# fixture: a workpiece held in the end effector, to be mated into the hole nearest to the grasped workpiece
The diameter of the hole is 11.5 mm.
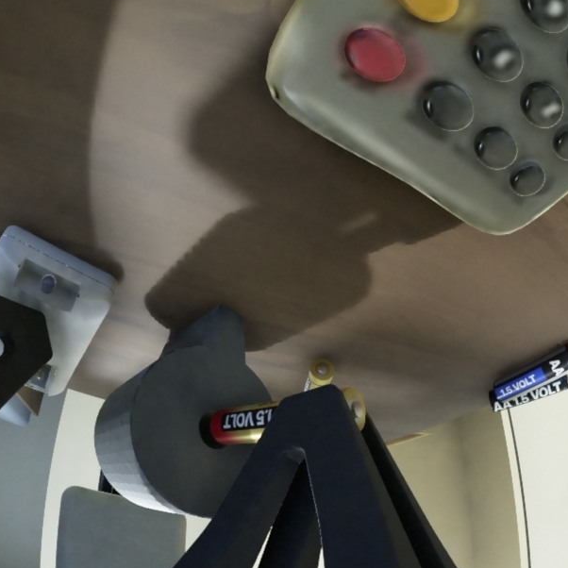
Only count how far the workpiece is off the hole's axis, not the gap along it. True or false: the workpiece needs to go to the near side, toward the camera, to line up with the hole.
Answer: True

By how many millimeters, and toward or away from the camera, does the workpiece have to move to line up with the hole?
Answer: 2 mm toward the camera.

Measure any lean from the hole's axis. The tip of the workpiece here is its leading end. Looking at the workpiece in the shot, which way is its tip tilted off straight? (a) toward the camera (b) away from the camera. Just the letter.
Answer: a

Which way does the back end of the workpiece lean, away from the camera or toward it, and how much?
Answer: Away from the camera, 6 degrees.

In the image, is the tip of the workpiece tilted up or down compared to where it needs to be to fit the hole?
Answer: up

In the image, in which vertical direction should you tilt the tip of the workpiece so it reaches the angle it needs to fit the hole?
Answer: Down

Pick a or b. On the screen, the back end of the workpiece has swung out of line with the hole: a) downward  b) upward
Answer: a
